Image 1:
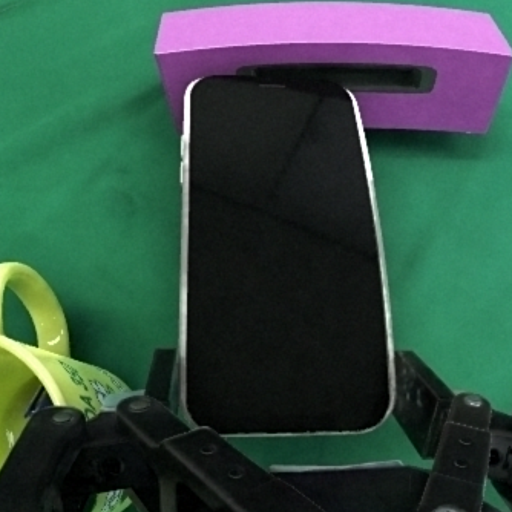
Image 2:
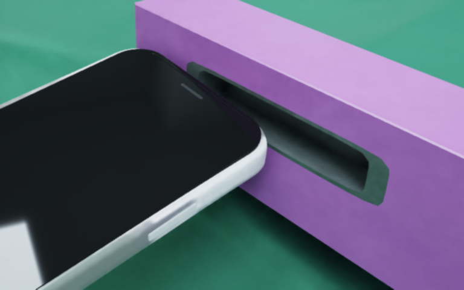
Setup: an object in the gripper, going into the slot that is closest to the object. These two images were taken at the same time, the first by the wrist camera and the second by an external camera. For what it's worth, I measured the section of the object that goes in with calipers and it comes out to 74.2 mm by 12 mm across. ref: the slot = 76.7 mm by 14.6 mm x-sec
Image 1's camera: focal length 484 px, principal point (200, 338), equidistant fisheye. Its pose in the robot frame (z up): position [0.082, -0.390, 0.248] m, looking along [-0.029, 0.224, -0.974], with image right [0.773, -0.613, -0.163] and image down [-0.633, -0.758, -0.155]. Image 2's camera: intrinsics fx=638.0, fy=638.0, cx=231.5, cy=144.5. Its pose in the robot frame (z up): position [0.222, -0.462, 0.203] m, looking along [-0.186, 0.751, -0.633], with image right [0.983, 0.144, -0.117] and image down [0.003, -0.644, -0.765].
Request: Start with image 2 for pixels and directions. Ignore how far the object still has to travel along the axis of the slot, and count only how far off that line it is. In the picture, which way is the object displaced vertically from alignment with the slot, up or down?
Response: Up

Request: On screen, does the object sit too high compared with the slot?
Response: Yes

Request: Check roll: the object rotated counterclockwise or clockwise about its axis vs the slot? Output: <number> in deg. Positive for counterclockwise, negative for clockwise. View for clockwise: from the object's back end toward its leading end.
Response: -9

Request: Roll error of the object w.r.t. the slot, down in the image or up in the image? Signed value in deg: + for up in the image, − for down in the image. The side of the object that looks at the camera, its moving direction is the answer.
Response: -9
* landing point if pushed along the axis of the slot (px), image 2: (212, 94)
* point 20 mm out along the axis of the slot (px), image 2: (227, 145)
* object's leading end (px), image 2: (207, 95)
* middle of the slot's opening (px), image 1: (338, 77)
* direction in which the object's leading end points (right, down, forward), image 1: [0.01, -0.97, 0.23]
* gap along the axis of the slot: 2 mm
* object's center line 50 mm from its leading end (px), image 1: (277, 174)

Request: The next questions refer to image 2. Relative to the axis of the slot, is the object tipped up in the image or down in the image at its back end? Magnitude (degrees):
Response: down, 7 degrees

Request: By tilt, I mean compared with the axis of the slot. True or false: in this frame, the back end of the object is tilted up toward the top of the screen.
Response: False
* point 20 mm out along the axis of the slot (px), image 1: (344, 106)

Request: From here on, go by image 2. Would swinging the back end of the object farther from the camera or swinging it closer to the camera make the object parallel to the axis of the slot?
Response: closer

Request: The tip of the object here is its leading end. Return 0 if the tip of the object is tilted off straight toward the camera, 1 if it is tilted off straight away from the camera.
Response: 0
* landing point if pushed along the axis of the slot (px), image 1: (269, 80)
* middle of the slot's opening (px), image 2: (272, 126)
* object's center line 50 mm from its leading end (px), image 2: (89, 160)

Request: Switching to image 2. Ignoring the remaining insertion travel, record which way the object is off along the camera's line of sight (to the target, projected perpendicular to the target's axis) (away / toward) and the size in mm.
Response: Away, 25 mm

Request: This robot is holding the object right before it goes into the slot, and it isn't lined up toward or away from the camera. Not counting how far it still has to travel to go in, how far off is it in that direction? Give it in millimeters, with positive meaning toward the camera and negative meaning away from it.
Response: -25 mm
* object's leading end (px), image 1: (269, 82)

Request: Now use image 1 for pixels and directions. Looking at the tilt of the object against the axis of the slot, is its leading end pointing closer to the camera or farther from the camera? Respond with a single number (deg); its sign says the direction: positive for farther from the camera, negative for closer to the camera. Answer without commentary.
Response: -9

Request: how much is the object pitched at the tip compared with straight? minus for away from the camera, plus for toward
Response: +9°
